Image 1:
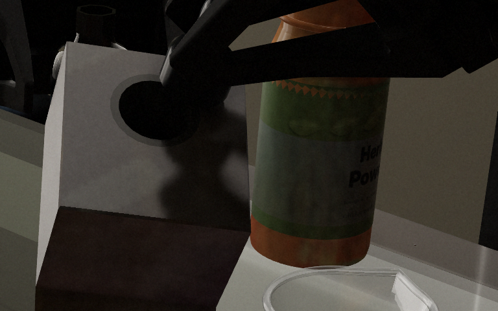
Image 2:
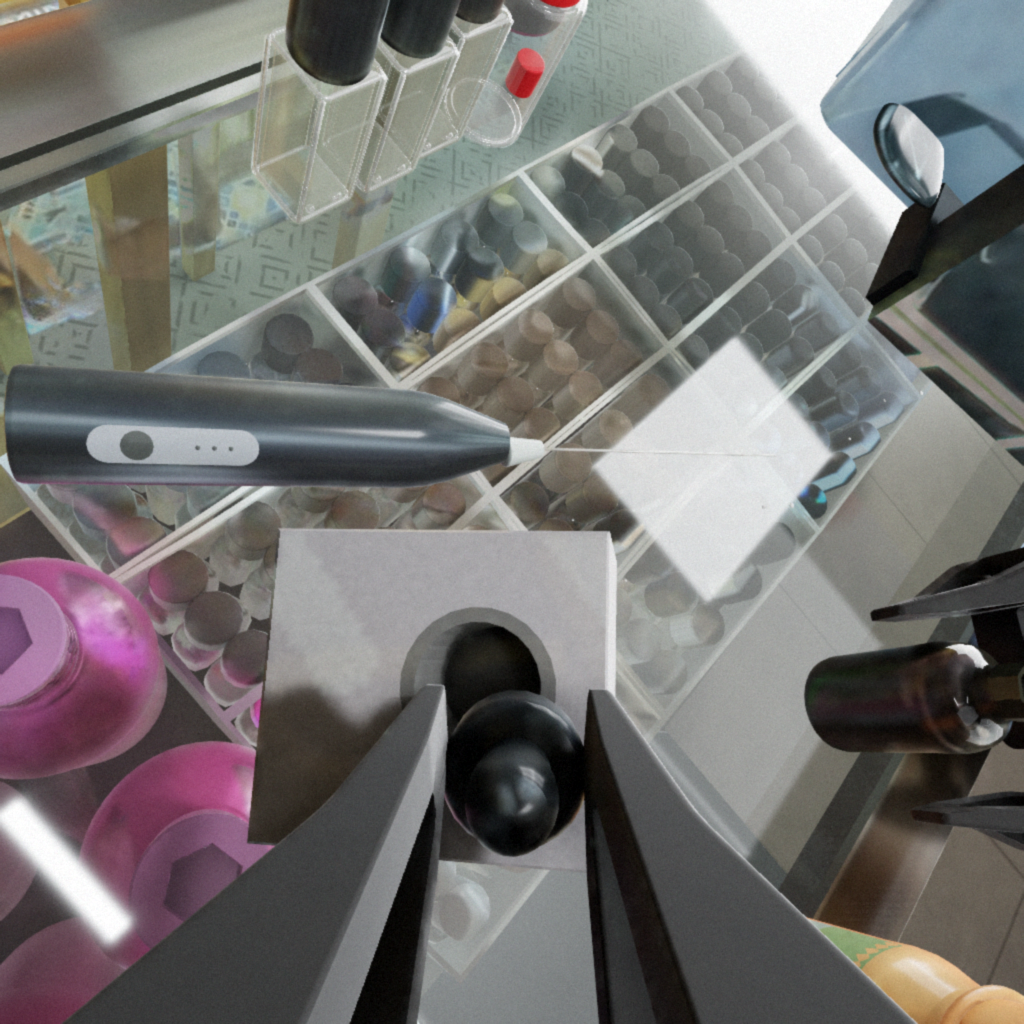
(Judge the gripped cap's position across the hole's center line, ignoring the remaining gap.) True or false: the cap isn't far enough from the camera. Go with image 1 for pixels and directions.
False
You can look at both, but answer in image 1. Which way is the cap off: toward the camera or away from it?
Away from the camera, 10.7 mm.
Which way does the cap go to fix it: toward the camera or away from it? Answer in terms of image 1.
Toward the camera, 10.7 mm.
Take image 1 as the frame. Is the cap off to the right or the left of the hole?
It's off to the right.
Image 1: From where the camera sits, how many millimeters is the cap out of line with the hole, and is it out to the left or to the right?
8.2 mm, to the right
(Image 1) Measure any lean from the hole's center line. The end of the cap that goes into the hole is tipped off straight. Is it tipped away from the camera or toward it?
toward
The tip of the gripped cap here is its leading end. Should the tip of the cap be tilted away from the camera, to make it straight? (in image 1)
Yes
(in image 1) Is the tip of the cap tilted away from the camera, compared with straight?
No
